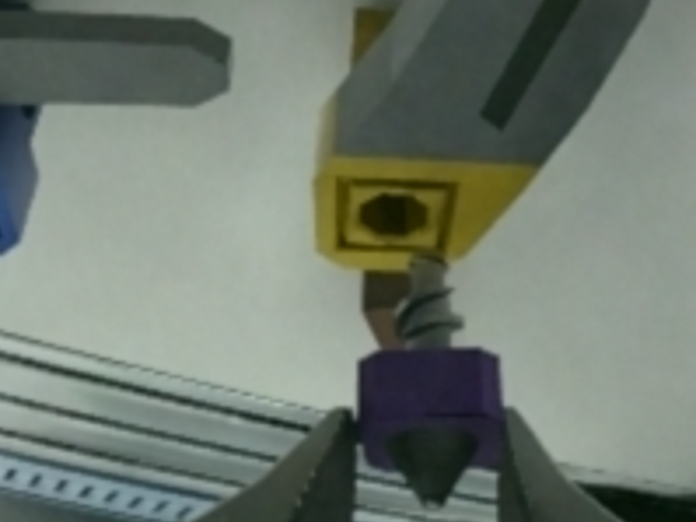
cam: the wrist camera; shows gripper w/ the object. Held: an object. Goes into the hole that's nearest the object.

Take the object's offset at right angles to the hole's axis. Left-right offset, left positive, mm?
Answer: -6 mm
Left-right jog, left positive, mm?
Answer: 6 mm
